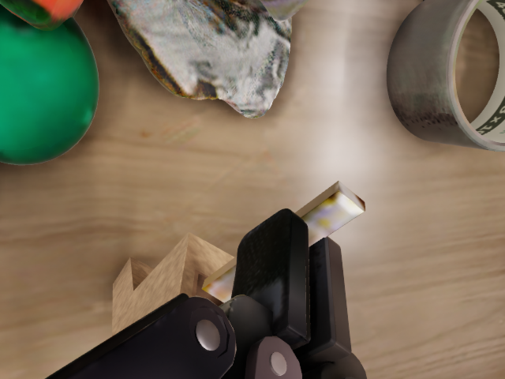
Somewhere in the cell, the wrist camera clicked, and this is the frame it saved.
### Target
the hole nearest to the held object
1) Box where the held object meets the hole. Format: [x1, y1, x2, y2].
[150, 240, 250, 340]
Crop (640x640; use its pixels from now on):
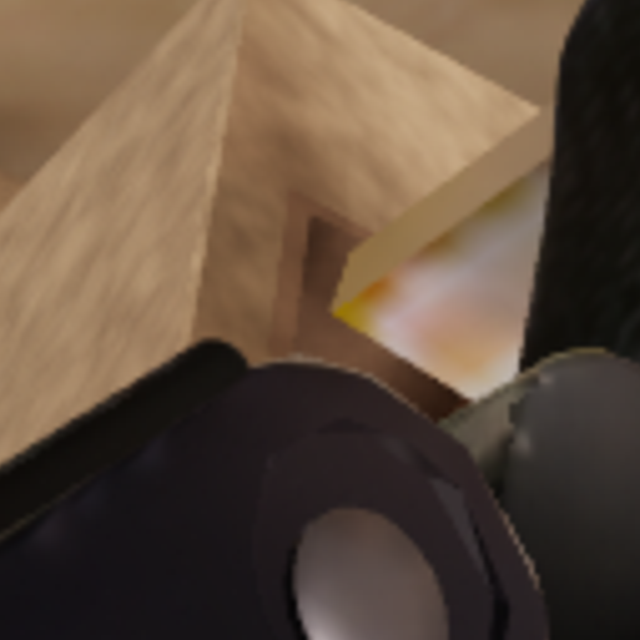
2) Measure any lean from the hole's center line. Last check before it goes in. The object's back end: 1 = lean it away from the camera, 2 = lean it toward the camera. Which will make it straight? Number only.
1
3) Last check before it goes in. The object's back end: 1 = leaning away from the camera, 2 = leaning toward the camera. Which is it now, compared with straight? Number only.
2
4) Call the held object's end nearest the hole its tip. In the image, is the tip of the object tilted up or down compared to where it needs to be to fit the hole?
up
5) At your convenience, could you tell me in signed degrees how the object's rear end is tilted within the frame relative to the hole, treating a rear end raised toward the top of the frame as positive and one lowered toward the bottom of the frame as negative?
-5°
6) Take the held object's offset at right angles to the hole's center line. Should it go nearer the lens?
No
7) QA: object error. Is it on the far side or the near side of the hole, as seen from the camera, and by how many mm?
Near side, 5 mm
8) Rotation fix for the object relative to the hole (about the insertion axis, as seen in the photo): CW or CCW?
CCW
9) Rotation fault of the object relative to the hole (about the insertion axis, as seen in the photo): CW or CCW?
CW
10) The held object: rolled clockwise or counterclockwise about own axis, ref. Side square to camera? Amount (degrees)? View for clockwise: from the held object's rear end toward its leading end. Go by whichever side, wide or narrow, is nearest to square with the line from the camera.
counterclockwise, 28°
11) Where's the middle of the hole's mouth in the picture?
(421, 344)
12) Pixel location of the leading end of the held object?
(410, 334)
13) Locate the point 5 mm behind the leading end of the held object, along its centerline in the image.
(471, 290)
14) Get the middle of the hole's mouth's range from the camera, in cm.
14.7 cm
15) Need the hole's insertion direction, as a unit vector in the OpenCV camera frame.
[-0.62, 0.64, 0.45]
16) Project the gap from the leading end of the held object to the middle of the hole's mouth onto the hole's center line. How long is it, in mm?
4 mm
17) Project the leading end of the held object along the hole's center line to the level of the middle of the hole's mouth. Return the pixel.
(368, 372)
